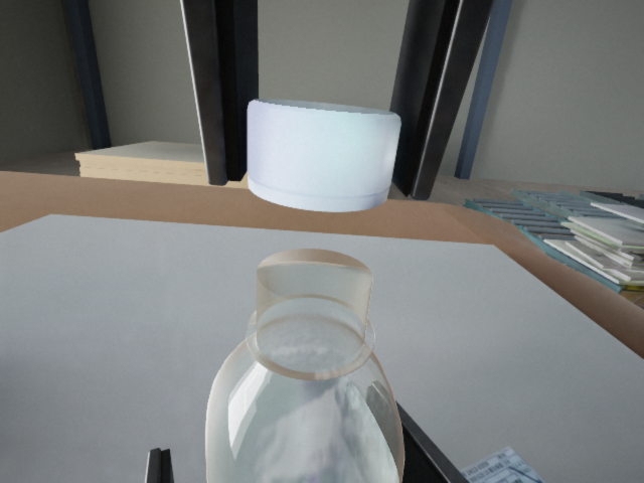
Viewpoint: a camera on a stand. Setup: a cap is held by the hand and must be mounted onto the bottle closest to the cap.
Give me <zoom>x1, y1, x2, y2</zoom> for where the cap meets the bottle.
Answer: <zoom>210, 70, 510, 370</zoom>
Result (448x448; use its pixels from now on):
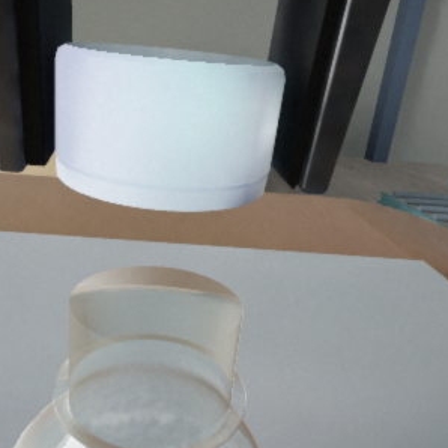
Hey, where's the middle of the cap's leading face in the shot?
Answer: x=161, y=174
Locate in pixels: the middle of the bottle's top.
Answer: x=156, y=300
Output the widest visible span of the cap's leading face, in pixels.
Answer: 209
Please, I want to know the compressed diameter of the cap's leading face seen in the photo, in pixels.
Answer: 59
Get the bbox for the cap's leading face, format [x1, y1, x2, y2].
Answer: [56, 149, 264, 211]
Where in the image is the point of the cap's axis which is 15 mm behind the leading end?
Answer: x=169, y=88
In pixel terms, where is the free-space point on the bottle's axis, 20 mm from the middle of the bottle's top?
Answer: x=164, y=198
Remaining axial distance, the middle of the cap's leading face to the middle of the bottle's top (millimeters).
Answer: 23.1 mm
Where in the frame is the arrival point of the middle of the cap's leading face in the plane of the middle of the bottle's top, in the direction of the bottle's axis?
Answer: x=153, y=289
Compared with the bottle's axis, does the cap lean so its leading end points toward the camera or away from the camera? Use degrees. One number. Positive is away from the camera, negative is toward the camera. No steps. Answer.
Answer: 3.9
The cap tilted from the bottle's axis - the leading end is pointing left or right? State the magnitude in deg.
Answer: 1.0° left
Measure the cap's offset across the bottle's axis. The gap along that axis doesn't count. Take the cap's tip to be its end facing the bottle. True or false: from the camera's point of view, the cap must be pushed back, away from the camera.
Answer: False
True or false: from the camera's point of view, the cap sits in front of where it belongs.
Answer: False
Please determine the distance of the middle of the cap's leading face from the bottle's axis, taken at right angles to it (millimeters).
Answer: 4.8
